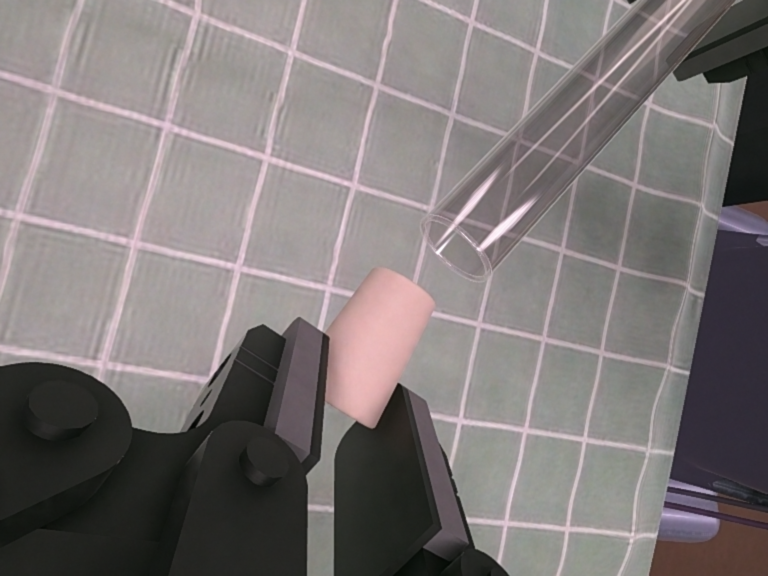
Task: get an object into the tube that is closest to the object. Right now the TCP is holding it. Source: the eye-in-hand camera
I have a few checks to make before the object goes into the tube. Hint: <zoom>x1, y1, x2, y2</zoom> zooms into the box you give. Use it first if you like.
<zoom>240, 130, 540, 430</zoom>
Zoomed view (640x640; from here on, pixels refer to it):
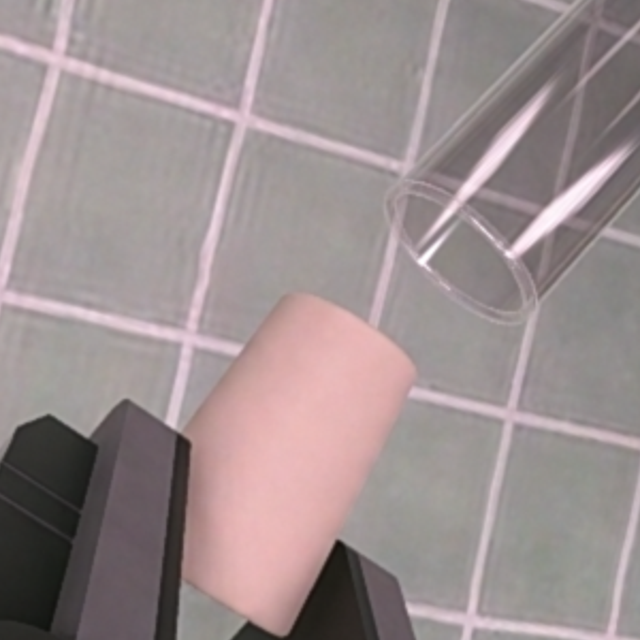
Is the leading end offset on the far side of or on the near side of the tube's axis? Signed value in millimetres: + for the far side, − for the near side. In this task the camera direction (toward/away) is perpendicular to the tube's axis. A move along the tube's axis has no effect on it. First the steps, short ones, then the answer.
Leading end at (351, 334), tube at (453, 259)
Gap along the axis ≈ 14.2 mm
Pushed straight in, it lands at (444, 235)
Its miss has a component of 11.0 px to the near side
Scale that way ≈ 3.82 px/mm
Offset = 11.0 / 3.82 = 2.9 mm
Answer: -2.9
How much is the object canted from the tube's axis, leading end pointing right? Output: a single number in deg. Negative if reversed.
-11
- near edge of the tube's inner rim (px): (478, 234)
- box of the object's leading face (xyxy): [283, 288, 420, 378]
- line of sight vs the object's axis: 76 degrees
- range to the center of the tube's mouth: 10.7 cm
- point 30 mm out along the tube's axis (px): (255, 470)
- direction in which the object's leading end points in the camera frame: [0.52, -0.83, 0.22]
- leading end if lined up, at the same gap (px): (362, 355)
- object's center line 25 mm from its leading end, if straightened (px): (170, 524)
